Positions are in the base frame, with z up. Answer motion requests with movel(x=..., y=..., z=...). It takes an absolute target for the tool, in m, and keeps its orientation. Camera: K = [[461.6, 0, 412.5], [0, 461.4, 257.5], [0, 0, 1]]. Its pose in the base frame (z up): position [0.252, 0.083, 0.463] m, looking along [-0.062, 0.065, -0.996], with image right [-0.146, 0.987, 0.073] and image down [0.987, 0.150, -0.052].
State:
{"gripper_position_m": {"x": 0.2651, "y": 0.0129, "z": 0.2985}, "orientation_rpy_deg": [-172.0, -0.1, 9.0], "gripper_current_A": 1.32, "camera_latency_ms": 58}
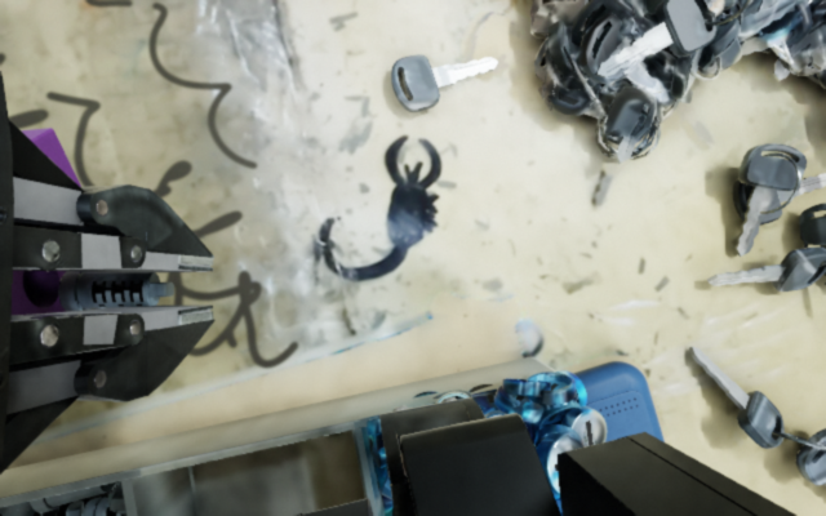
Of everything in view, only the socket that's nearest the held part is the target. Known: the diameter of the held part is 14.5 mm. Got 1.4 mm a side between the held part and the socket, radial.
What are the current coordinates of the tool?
{"x": 0.2651, "y": 0.0129, "z": 0.2985}

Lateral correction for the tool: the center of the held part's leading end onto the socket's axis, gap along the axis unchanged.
movel(x=0.2612, y=0.0118, z=0.2946)
